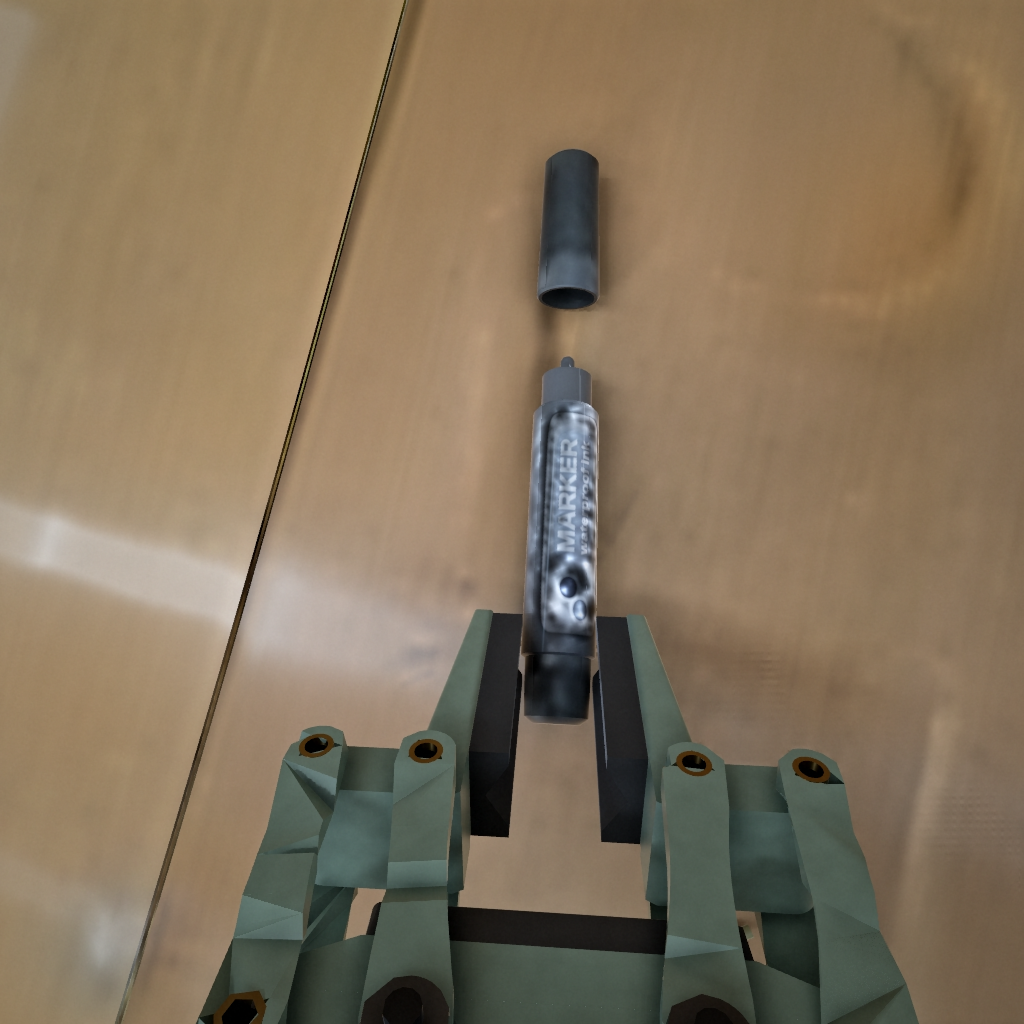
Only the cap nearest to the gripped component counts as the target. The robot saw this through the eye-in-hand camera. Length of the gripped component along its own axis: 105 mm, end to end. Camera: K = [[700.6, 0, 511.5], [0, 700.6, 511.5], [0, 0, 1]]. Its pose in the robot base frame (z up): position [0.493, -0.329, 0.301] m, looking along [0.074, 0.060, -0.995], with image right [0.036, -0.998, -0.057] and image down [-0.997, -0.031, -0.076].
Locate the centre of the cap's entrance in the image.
[567, 298]
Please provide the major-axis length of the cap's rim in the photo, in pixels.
52 px
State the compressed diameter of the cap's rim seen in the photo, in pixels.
20 px
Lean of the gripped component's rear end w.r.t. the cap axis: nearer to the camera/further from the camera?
nearer
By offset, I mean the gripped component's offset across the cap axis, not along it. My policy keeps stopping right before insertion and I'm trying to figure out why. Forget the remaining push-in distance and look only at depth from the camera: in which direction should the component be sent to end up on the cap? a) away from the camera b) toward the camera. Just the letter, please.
a
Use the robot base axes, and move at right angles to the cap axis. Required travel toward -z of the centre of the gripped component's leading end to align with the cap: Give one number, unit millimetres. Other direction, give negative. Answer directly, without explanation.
3.0
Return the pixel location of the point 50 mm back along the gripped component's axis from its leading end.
[562, 516]
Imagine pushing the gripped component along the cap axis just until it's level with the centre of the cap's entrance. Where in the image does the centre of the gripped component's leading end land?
[569, 294]
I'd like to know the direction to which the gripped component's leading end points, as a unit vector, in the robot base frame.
[0.97, -0.01, -0.24]
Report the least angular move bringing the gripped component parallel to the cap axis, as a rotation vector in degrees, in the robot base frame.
[0, -14, 0]
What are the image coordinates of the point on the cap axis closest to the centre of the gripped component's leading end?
[566, 360]
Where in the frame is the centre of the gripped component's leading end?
[567, 357]
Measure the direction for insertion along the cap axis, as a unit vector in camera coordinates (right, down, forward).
[0.04, -1.00, 0.08]
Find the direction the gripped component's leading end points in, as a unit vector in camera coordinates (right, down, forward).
[0.05, -0.95, 0.31]
